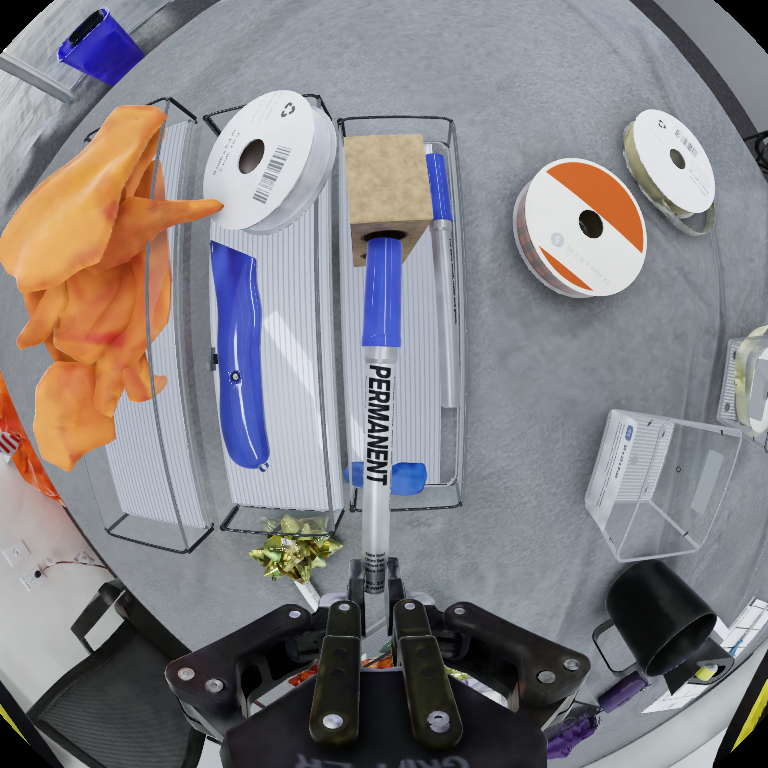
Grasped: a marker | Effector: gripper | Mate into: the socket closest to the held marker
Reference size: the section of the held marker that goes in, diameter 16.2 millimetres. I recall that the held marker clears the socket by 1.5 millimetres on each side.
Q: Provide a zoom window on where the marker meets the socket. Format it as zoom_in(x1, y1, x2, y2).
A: zoom_in(300, 180, 480, 360)
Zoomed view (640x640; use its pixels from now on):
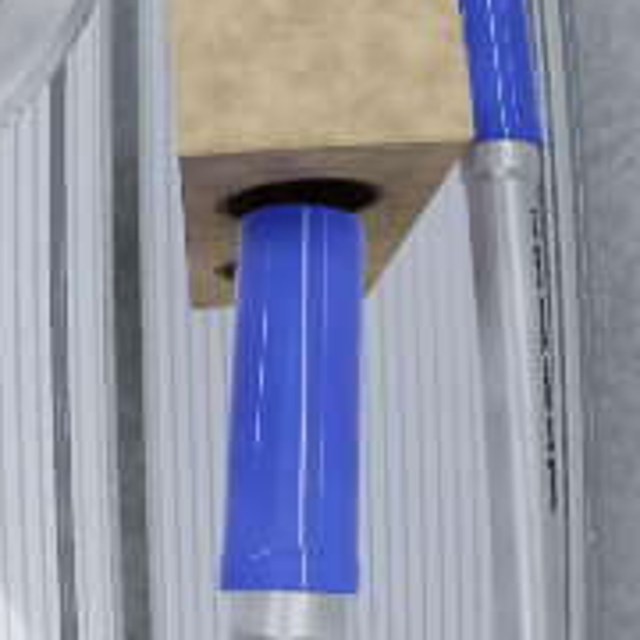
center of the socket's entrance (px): (301, 201)
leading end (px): (301, 223)
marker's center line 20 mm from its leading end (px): (296, 375)
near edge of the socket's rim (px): (299, 181)
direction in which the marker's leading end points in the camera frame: [0.03, -1.00, -0.05]
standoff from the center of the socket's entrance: 3.0 mm
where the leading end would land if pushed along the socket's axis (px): (299, 201)
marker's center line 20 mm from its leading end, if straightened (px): (315, 377)
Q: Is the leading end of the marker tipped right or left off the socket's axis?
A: right
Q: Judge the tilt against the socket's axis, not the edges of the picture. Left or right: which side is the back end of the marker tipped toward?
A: Left
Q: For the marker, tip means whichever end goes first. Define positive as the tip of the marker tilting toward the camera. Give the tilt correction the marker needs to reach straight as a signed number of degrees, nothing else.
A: 6
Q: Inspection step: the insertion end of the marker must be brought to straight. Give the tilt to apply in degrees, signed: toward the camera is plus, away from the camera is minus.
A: 6°
